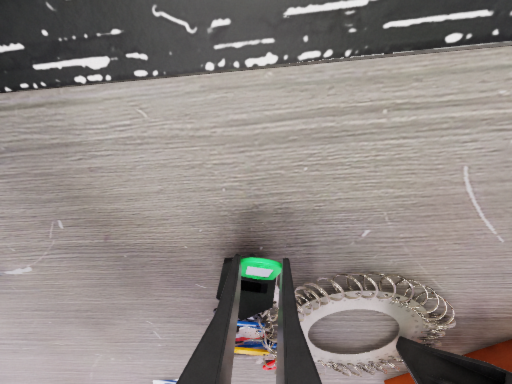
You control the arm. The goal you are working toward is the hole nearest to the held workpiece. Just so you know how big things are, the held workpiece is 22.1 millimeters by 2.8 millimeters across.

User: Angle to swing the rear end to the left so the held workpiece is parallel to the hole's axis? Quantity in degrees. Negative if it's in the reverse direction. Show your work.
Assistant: Leading end at (255, 276)
30 mm back along its center line: (259, 268)
If it were straight, that would be at (262, 275)
The difference has a component of 2.5 px to the left
At about 1.84 px/mm, that's 2.5 / 1.84 = 1.4 mm
Its rear end leans asin(1.4 / 30) = 3° that way, so its leading end points to the right
Answer: -3
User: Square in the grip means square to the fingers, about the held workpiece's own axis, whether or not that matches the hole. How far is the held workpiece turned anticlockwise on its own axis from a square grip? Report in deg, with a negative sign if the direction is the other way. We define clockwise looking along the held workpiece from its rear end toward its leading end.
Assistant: -2
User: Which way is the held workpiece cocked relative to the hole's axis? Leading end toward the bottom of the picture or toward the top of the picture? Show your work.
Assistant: Leading end at (255, 276)
30 mm back along its center line: (259, 268)
If it were straight, that would be at (262, 275)
The difference has a component of 6.8 px toward the top of the picture
At about 1.95 px/mm, that's 6.8 / 1.95 = 3.5 mm
Its rear end leans asin(3.5 / 30) = 7° that way, so its leading end points toward the bottom of the picture
Answer: down
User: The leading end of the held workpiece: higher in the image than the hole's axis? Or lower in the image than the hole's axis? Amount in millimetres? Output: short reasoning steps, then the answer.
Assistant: Leading end at (255, 276), hole at (247, 285)
Gap along the axis ≈ 3.3 mm
Pushed straight in, it lands at (255, 277)
Its miss has a component of 8.4 px toward the top of the picture
Scale that way ≈ 1.63 px/mm
Offset = 8.4 / 1.63 = 5.2 mm
Answer: higher, 5.2 mm
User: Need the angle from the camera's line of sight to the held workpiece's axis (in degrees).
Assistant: 9 deg
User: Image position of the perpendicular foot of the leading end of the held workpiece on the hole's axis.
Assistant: (247, 285)
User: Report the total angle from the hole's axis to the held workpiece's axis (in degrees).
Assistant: 7 deg
